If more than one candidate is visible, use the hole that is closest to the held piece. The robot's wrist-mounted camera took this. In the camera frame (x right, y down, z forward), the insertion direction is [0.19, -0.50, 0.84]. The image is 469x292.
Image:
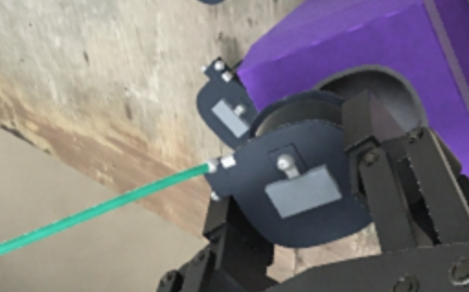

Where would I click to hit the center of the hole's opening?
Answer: [364, 121]

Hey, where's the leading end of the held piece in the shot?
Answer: [310, 143]

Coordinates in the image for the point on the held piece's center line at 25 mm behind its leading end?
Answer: [302, 197]

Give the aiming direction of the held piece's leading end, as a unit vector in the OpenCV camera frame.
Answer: [0.12, -0.49, 0.86]

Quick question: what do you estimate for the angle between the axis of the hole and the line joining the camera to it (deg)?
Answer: 30.4

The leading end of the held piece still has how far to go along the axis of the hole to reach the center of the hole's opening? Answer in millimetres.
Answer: 22.1 mm

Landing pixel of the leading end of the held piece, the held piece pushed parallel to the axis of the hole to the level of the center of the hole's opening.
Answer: [322, 104]

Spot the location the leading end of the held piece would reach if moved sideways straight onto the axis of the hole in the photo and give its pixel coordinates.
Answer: [357, 161]

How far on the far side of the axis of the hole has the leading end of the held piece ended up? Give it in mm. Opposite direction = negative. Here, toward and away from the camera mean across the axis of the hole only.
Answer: -2.2

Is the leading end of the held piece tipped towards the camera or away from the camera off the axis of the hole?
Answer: away

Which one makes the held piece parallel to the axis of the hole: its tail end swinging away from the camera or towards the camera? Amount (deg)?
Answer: 1.6° away

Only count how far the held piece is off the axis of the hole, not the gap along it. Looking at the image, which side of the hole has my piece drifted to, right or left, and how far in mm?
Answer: Left, 13.5 mm

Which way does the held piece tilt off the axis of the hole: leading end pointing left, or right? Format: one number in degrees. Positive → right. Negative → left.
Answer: -4.3

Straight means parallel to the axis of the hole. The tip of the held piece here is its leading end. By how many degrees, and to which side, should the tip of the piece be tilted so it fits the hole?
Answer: 4.3° to the right
